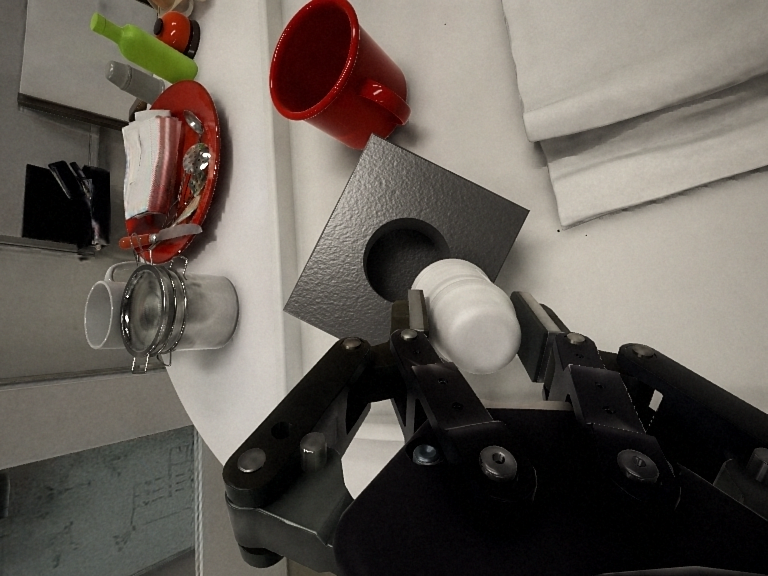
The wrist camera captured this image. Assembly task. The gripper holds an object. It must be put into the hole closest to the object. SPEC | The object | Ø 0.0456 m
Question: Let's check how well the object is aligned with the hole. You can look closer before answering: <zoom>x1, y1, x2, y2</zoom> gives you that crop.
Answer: <zoom>300, 120, 600, 420</zoom>
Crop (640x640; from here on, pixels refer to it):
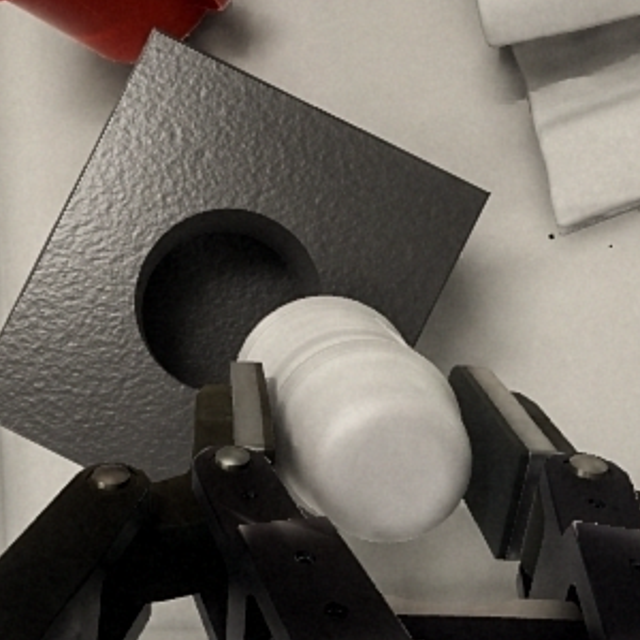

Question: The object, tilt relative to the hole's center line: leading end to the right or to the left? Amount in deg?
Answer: Right, 1 degree

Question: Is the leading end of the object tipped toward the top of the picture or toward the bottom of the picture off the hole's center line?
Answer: Up

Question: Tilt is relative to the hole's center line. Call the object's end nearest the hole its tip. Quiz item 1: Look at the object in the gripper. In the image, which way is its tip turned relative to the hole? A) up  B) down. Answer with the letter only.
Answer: A

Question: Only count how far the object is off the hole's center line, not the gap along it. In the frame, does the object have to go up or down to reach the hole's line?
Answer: It has to go up in the frame.
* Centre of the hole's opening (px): [228, 301]
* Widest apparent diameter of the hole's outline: 188 px
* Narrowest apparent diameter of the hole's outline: 186 px
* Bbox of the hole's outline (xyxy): [134, 208, 322, 395]
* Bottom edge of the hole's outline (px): [228, 396]
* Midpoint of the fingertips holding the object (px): [351, 404]
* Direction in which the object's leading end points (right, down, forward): [0.02, -0.17, 0.99]
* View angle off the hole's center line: 6 degrees
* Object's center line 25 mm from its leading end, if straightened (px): [341, 386]
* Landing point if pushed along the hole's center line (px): [316, 384]
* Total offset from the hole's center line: 32.2 mm
